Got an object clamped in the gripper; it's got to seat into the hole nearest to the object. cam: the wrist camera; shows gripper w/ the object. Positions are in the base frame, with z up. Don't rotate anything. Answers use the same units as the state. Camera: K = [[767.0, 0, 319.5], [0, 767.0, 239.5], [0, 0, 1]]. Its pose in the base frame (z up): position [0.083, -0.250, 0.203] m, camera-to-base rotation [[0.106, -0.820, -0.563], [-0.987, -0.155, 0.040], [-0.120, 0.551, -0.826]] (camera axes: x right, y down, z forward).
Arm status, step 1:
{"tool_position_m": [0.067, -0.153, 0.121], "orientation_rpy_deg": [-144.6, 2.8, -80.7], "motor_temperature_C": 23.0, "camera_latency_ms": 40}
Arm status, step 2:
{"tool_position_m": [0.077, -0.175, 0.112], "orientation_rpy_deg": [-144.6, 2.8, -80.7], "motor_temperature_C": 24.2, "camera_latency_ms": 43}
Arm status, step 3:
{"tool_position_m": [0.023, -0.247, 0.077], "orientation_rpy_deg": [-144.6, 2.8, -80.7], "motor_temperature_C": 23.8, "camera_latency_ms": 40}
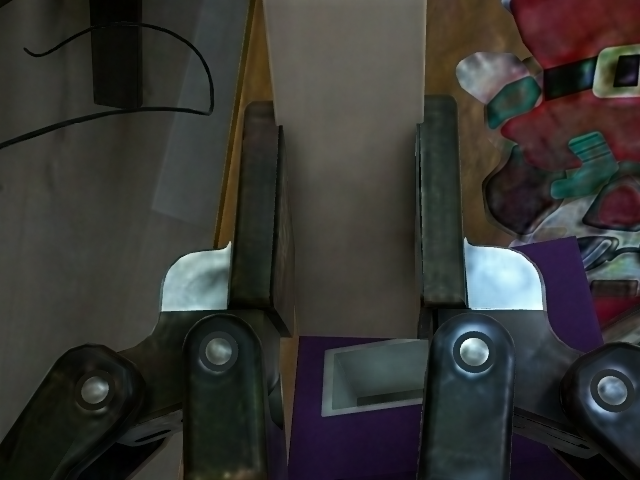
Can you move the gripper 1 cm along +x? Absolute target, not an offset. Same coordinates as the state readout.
[0.033, -0.247, 0.077]
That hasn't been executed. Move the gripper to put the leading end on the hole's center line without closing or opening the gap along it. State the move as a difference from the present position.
[0.000, 0.000, 0.000]
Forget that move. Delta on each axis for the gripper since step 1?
[-0.044, -0.094, -0.044]
